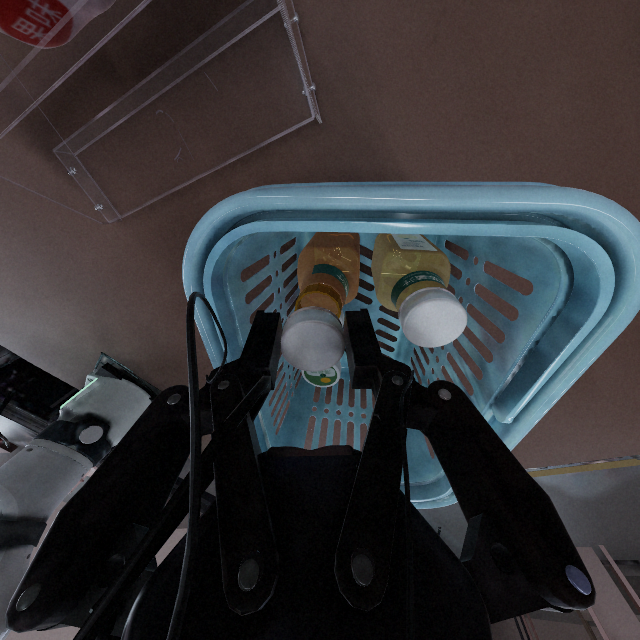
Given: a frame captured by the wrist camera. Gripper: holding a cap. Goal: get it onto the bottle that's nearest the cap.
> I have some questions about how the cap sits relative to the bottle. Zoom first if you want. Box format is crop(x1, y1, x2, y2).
crop(260, 240, 370, 350)
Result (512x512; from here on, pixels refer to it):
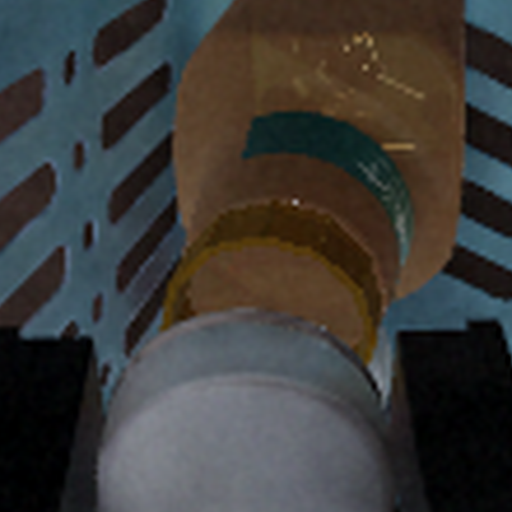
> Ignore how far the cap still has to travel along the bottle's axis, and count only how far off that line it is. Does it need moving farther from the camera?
No.
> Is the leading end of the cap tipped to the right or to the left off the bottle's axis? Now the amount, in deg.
9 deg left
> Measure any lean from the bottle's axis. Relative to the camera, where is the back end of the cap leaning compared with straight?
Toward the camera
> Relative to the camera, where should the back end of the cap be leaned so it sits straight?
Away from the camera
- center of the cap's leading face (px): [247, 430]
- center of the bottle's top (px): [267, 336]
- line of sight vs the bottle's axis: 32 deg
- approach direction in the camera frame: [0.15, -0.54, 0.83]
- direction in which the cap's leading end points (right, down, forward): [-0.02, -0.52, 0.86]
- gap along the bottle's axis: 0.0160 m
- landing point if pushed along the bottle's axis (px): [265, 369]
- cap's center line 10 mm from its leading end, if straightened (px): [233, 474]
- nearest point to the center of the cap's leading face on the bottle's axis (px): [248, 395]
